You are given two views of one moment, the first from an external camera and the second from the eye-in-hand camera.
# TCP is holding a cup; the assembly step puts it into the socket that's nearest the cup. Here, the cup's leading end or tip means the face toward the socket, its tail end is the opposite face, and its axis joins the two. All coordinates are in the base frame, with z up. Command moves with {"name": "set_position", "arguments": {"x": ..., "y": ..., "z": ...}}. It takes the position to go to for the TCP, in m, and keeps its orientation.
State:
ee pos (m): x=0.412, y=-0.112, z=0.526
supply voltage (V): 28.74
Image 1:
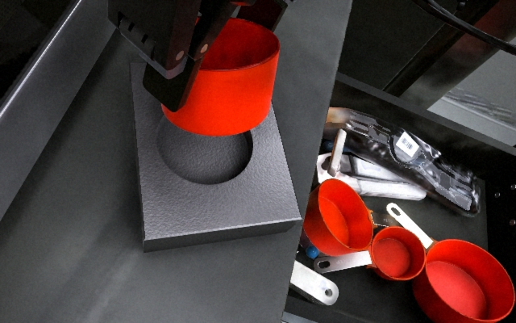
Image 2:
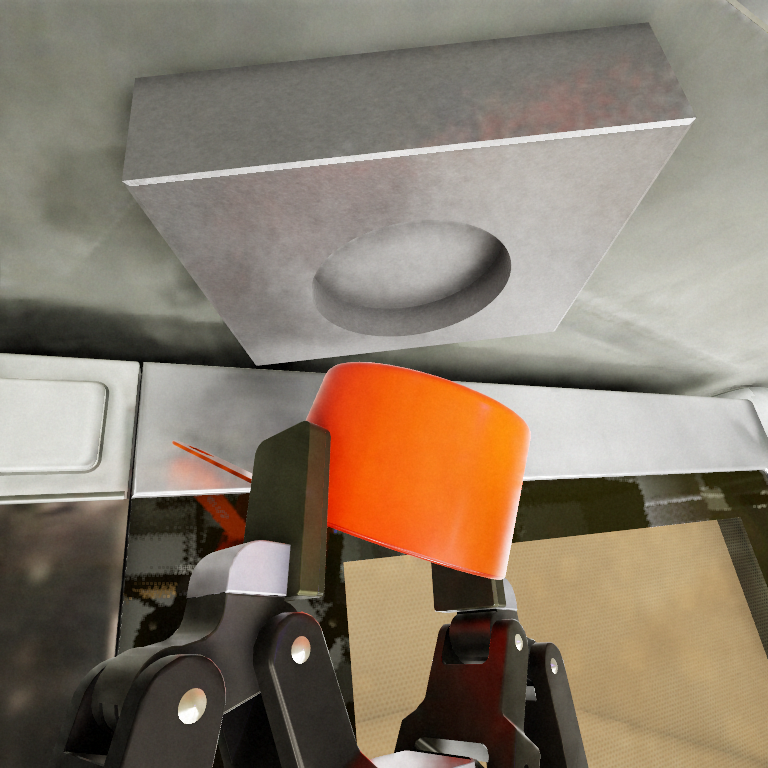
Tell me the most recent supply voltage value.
28.74 V
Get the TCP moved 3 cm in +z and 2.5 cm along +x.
{"name": "set_position", "arguments": {"x": 0.437, "y": -0.112, "z": 0.556}}
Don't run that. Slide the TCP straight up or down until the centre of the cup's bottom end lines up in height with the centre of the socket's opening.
{"name": "set_position", "arguments": {"x": 0.412, "y": -0.112, "z": 0.487}}
